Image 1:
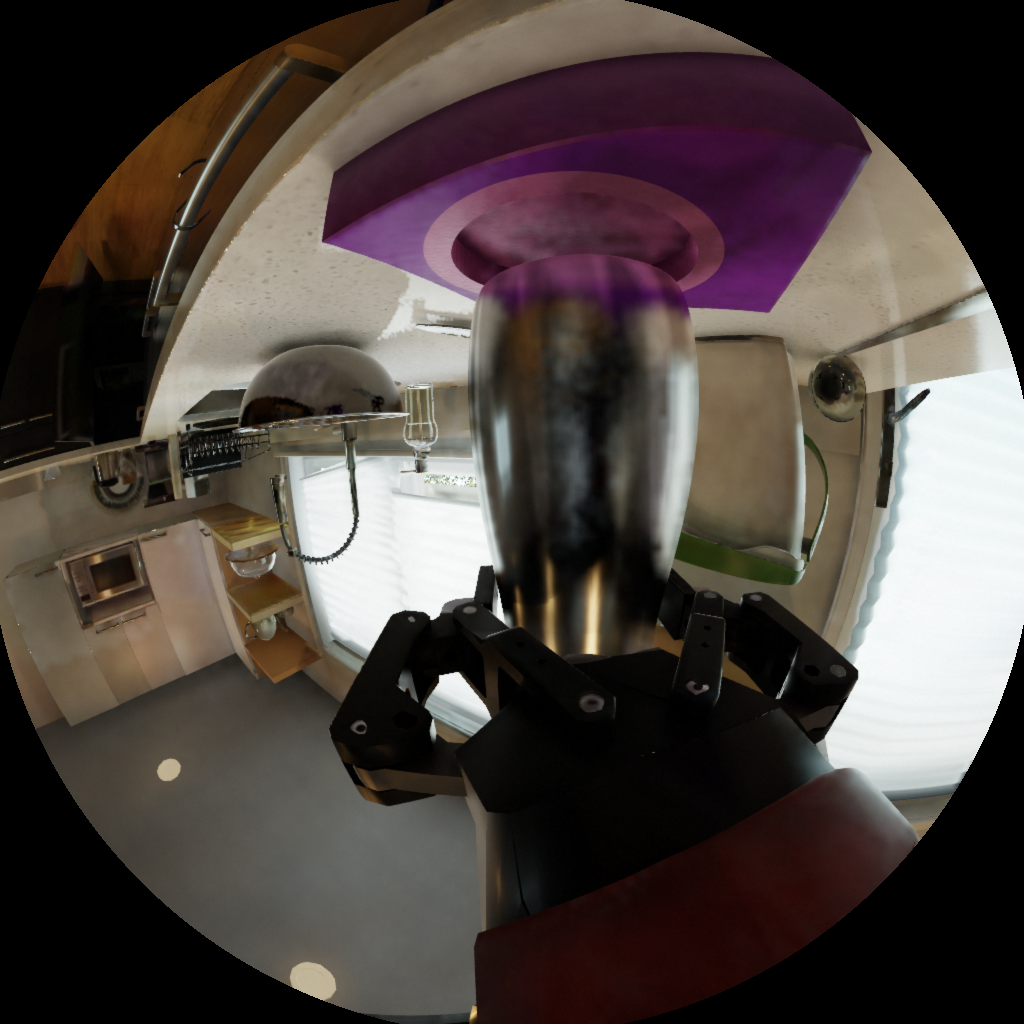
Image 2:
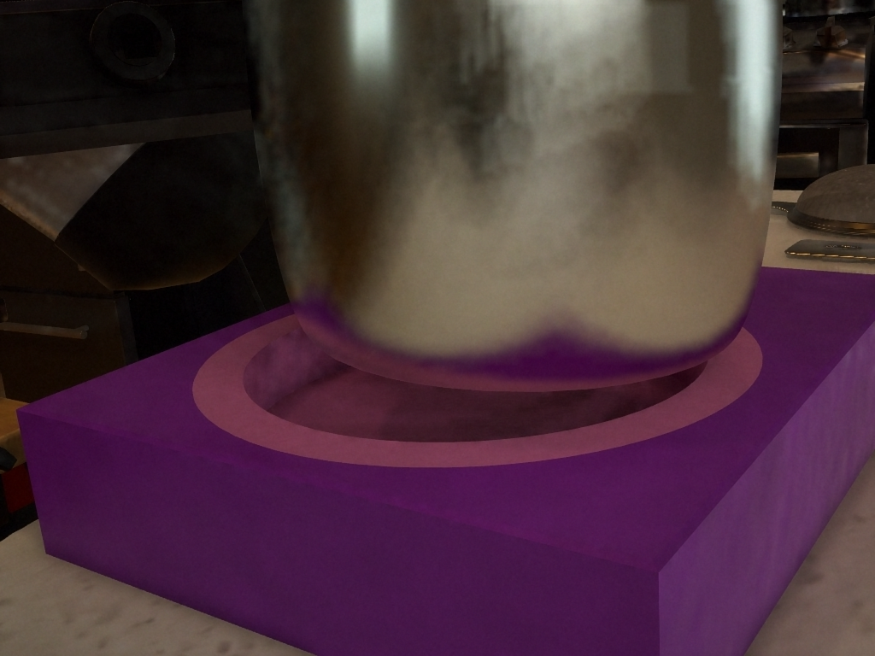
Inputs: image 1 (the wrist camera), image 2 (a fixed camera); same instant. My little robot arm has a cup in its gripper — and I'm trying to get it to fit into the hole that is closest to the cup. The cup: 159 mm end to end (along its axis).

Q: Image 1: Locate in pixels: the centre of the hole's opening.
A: (576, 260)

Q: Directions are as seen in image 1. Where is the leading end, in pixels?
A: (580, 292)

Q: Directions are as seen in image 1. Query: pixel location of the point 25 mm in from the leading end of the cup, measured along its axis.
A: (584, 353)

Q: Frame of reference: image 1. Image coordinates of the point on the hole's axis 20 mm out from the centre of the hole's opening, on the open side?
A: (579, 310)

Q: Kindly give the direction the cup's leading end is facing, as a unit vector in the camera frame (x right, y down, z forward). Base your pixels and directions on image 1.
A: [-0.05, -0.96, -0.27]

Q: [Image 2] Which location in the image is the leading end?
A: (517, 321)

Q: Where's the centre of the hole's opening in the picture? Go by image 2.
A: (471, 351)

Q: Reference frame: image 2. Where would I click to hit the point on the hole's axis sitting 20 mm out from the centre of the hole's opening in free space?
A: (464, 250)

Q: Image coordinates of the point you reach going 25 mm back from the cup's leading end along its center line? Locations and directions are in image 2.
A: (516, 184)

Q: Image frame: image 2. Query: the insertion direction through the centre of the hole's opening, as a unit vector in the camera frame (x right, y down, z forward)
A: [0.08, 0.95, 0.29]

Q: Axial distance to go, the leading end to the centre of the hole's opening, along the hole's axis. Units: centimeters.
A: 0.8 cm

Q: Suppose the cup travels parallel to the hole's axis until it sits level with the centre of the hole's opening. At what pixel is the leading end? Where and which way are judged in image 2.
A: (519, 363)

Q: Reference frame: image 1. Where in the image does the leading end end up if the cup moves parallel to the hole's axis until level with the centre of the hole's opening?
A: (579, 273)

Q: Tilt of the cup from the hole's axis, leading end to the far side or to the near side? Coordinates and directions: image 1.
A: near side

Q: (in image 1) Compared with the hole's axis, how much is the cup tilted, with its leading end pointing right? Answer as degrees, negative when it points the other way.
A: -2

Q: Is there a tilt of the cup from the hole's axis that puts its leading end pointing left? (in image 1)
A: yes

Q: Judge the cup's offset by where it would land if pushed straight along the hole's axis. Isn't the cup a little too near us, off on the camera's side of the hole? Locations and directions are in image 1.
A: No

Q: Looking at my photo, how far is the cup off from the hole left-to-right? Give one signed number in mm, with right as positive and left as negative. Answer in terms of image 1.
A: +1 mm

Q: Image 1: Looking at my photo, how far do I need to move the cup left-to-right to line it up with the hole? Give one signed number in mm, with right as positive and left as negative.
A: -1 mm

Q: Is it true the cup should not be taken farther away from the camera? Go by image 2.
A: No

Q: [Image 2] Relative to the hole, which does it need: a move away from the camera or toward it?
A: away
